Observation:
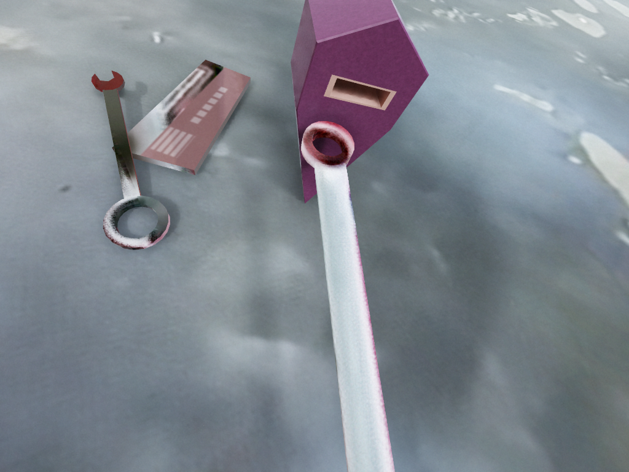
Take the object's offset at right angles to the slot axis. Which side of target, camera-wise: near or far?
Far.
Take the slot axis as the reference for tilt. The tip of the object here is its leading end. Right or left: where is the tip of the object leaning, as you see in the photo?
right
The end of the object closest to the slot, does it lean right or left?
It leans right.
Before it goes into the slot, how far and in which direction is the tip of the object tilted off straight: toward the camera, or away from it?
5° toward the camera
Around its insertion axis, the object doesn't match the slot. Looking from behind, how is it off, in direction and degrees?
Counter-clockwise by 8°
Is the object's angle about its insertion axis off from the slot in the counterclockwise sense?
Yes.
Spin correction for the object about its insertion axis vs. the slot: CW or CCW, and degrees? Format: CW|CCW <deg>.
CW 8
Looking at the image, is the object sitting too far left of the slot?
Yes
